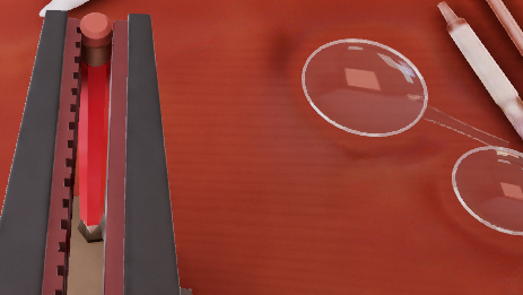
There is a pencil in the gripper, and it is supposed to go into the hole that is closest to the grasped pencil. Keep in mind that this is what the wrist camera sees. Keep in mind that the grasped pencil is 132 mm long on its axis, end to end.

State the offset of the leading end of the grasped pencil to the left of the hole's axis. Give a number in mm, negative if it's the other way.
1.5
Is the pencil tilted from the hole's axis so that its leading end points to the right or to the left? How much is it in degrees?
Left, 2°
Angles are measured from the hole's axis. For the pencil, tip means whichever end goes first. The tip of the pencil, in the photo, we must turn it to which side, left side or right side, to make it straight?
right
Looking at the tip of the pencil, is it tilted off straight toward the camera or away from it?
Toward
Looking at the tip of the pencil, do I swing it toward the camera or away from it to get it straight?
Away
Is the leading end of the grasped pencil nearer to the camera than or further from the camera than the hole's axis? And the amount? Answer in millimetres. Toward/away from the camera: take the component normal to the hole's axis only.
Nearer, 3.6 mm
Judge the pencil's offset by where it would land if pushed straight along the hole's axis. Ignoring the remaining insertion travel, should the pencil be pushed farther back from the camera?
Yes.
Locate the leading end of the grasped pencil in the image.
(91, 232)
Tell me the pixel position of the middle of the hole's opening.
(95, 226)
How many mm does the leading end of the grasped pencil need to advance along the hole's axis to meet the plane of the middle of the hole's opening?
4.6 mm
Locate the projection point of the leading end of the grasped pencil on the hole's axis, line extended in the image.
(94, 223)
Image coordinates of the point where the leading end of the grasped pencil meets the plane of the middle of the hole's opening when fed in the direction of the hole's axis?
(91, 236)
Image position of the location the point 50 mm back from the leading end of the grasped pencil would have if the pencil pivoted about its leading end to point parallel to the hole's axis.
(88, 187)
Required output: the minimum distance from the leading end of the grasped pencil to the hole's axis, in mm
3.9 mm
